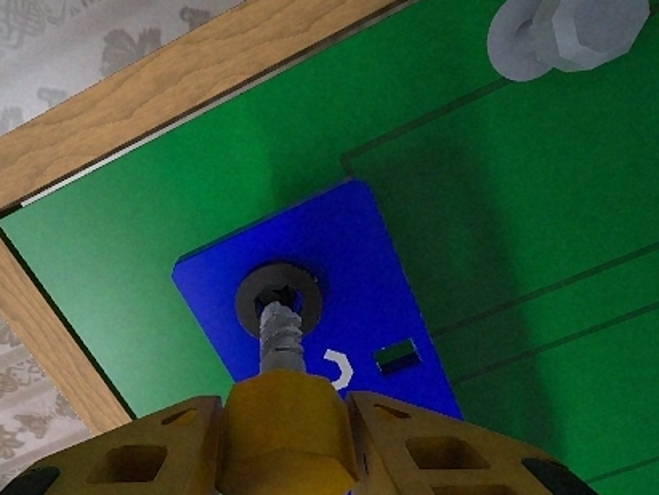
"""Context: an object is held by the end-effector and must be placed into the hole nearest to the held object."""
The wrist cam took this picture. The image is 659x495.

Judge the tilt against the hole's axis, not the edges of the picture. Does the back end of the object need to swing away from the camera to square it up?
No
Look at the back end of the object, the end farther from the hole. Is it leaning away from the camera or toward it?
Away
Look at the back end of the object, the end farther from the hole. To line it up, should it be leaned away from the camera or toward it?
Toward it
